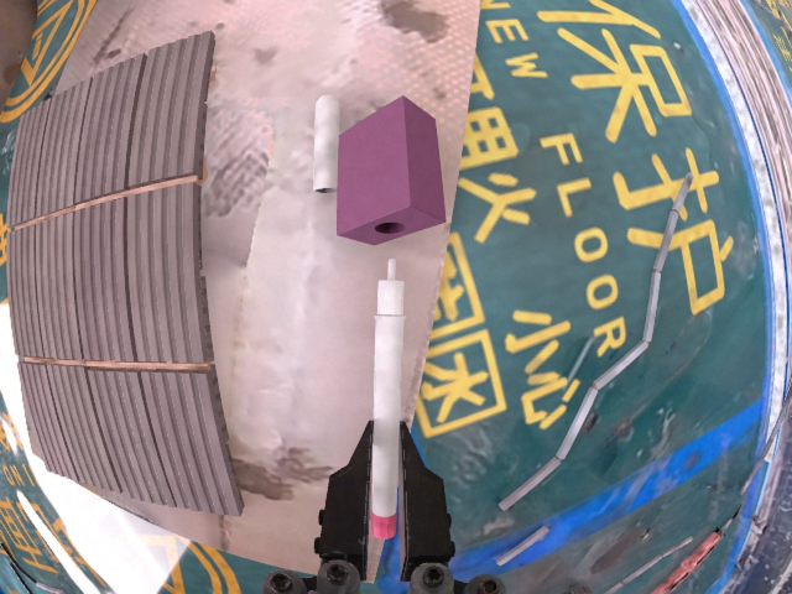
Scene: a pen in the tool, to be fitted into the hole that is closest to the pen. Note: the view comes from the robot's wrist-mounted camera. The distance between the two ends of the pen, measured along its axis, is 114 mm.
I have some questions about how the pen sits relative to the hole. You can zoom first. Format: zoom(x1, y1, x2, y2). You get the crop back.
zoom(280, 180, 480, 380)
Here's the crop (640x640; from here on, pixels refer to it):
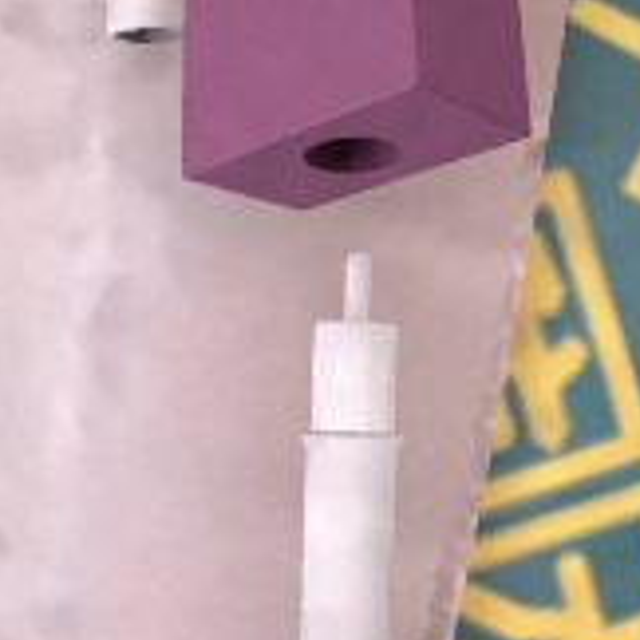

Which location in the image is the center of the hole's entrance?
(353, 155)

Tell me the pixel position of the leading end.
(358, 252)

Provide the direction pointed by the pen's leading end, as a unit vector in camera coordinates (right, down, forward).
[0.03, -1.00, 0.02]

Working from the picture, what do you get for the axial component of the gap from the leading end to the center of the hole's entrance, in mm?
14.3 mm

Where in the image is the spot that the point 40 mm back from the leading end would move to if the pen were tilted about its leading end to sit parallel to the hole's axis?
(372, 603)

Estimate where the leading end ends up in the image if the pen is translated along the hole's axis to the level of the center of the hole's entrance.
(354, 137)

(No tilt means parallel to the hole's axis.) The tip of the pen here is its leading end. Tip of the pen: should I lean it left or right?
Left.

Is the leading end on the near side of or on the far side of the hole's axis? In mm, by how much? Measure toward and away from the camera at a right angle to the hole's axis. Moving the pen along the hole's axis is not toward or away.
Near side, 6.2 mm

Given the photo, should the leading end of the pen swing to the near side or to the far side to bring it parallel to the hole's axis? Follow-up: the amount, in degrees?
Far side, 8°
